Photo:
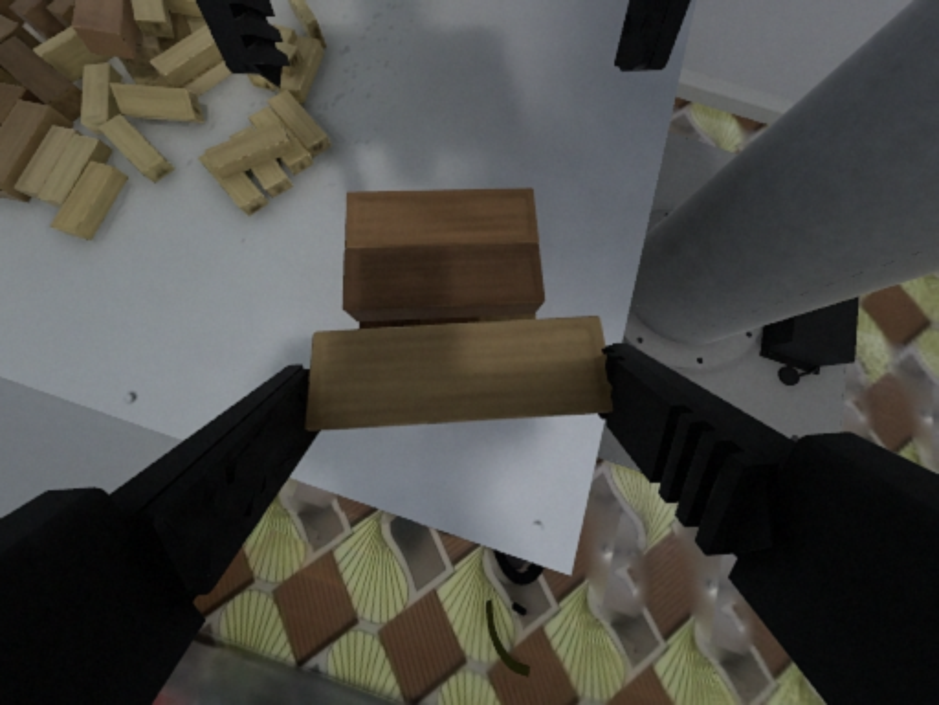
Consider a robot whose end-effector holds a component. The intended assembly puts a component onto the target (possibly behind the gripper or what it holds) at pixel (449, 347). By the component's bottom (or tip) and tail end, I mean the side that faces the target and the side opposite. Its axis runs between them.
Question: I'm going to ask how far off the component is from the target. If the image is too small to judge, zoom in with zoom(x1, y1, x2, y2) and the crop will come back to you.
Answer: zoom(210, 150, 660, 600)
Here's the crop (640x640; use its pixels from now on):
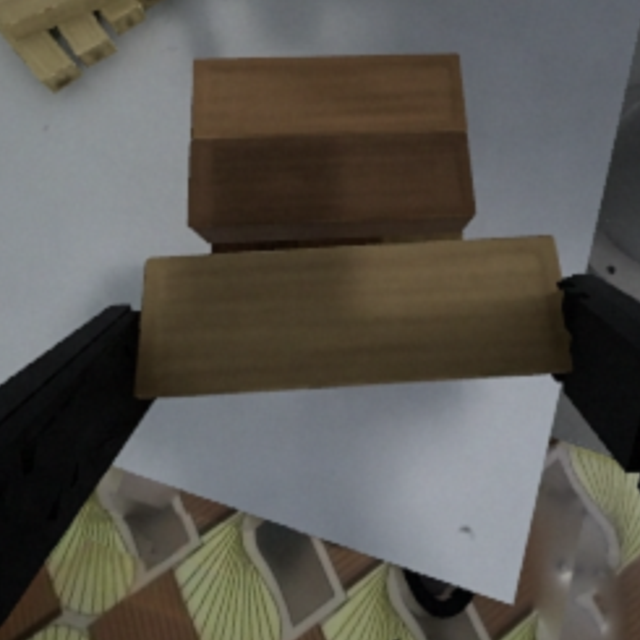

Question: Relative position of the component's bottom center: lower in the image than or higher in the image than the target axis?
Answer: lower

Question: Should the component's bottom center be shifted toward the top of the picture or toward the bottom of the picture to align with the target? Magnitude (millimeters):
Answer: 14.2 mm up

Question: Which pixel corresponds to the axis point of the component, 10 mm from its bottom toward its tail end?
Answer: x=355, y=315

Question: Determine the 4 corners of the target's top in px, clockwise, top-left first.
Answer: x=295, y=238, x=381, y=235, x=386, y=323, x=296, y=327

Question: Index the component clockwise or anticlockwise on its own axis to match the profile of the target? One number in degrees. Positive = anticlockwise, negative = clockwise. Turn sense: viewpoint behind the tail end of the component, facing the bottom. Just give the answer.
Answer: -1

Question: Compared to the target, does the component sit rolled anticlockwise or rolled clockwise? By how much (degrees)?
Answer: 1° anticlockwise

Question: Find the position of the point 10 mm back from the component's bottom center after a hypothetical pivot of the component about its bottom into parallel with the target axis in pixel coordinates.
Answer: x=357, y=319

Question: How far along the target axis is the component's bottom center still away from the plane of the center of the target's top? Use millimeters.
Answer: Can't tell exactly from nearly end-on: roughly 24 to 35 mm. A side view would settle it.

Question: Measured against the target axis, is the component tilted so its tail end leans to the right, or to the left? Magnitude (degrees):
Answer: 2° left

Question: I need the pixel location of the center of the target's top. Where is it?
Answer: x=339, y=280

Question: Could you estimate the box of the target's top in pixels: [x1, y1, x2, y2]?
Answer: [295, 235, 386, 327]

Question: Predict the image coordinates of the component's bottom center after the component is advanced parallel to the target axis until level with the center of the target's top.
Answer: x=356, y=336

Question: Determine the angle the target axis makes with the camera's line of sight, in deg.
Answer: 12

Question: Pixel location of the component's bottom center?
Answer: x=357, y=325

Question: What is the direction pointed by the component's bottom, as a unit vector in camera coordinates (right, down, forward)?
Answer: [0.00, 0.26, 0.97]

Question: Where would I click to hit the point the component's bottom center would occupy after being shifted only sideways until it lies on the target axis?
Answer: x=335, y=251

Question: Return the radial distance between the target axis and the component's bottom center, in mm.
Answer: 14.8
